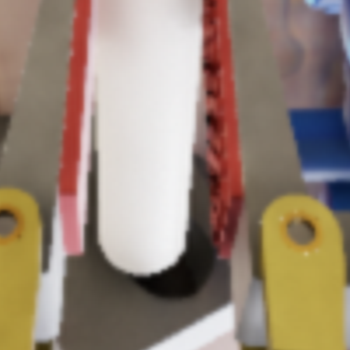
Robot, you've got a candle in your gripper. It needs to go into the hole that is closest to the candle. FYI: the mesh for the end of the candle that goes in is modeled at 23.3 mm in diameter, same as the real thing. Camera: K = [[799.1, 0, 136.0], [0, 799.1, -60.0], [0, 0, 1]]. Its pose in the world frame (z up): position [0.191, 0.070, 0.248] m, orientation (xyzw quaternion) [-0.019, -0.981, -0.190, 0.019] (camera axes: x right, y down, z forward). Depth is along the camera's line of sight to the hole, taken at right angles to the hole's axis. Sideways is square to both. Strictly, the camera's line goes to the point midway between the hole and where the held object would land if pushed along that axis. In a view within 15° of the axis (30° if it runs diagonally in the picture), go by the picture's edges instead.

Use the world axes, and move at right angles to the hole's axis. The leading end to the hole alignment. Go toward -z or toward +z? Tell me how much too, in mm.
+z, 0.4 mm

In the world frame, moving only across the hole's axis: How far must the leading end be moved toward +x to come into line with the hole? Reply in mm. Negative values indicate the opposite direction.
-8.2

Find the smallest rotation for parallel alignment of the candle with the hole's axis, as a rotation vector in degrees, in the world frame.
[-8, -2, -9]

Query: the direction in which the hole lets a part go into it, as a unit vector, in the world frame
[0.20, 0.92, -0.33]

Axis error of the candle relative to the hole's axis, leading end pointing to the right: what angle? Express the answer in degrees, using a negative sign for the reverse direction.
12

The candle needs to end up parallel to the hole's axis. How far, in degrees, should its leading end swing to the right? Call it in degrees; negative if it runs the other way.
-12

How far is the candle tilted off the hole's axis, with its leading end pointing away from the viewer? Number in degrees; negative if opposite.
-3

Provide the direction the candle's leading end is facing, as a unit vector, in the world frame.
[0.04, 0.98, -0.21]

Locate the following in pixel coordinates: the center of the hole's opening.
(168, 252)

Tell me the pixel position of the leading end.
(142, 237)

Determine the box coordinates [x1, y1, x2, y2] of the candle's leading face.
[99, 201, 185, 276]

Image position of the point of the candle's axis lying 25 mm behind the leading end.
(144, 176)

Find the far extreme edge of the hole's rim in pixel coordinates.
(183, 213)

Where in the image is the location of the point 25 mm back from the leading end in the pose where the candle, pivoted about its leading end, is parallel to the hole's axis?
(161, 187)

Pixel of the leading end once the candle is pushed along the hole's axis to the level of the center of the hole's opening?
(138, 247)

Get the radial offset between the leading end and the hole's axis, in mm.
8.4 mm
